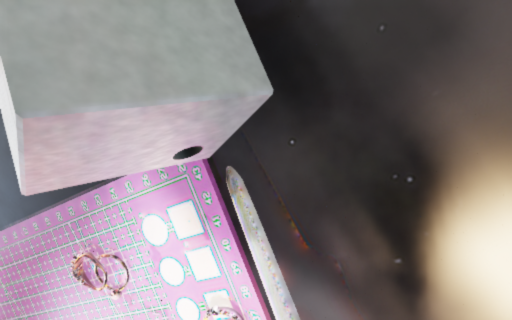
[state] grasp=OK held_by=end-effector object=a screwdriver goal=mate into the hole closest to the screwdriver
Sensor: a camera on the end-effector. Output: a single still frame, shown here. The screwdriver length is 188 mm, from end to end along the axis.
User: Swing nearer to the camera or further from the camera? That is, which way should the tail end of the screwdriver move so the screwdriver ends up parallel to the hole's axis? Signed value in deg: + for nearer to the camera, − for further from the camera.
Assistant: -11
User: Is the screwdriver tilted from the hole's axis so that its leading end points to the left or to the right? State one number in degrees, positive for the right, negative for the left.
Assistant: 1
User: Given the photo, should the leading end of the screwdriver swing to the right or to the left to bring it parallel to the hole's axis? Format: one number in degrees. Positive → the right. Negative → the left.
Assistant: -1
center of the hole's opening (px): (187, 153)
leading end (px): (228, 166)
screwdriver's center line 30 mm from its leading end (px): (276, 294)
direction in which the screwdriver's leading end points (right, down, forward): [-0.35, -0.85, 0.39]
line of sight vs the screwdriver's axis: 66 deg
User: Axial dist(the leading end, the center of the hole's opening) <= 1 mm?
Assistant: no
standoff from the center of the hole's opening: 6.7 mm
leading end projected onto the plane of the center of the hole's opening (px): (218, 140)
